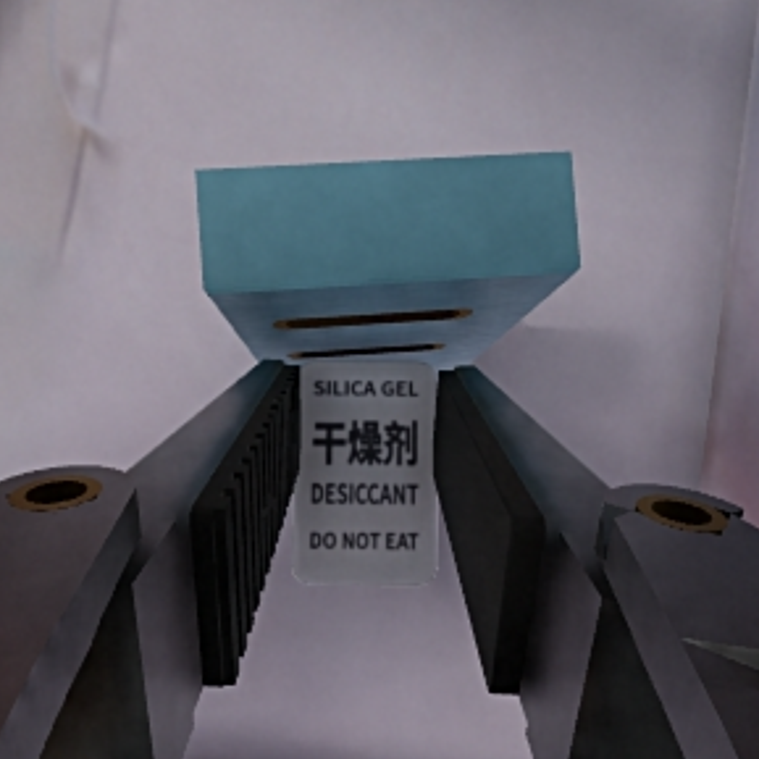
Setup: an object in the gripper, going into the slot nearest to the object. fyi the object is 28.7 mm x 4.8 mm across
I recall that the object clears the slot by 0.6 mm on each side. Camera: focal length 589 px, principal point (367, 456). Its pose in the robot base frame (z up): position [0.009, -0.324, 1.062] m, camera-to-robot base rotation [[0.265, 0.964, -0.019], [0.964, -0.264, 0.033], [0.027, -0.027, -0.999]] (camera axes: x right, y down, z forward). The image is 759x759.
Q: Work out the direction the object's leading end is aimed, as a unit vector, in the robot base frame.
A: [-0.95, 0.28, -0.12]
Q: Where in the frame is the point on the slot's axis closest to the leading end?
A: (367, 365)
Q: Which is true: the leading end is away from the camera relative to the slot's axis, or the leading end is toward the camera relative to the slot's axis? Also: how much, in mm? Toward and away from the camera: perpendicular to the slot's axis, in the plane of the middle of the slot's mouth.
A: Unclear from this view: somewhere between 10.0 mm toward and 2.0 mm away. I'd look again from closer, or from another side.
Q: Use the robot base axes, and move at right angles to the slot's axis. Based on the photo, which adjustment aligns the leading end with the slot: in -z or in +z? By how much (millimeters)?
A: Can't tell exactly from this view: probably between 9.0 mm -z and 3.0 mm +z. I'd look again from closer, or from another side.
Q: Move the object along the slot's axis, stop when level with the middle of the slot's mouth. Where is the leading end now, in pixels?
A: (365, 345)
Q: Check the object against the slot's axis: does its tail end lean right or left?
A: left
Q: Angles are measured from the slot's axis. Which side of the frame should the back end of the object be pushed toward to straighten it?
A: Right
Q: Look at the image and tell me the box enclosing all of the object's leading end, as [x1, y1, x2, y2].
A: [302, 356, 430, 363]
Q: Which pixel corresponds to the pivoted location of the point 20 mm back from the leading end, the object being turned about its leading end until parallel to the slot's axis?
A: (374, 457)
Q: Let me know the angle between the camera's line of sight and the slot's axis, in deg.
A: 78
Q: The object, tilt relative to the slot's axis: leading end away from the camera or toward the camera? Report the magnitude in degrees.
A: 7° away
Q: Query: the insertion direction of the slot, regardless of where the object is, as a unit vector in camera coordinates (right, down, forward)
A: [-0.07, -1.00, 0.02]
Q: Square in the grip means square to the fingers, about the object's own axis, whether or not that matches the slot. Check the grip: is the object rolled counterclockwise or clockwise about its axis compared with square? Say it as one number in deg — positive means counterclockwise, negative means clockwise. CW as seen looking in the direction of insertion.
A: +1
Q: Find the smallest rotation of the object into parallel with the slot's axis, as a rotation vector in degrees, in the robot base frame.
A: [1, 7, 5]
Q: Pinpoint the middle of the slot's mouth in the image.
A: (366, 351)
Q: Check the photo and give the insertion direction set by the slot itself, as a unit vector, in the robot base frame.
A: [-0.98, 0.19, 0.00]
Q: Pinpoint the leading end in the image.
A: (366, 360)
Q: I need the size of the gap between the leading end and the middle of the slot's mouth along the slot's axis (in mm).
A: 2.9
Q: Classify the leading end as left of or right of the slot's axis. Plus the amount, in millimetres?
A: 0.1 mm left
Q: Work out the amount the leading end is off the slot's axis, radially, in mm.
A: 5.9
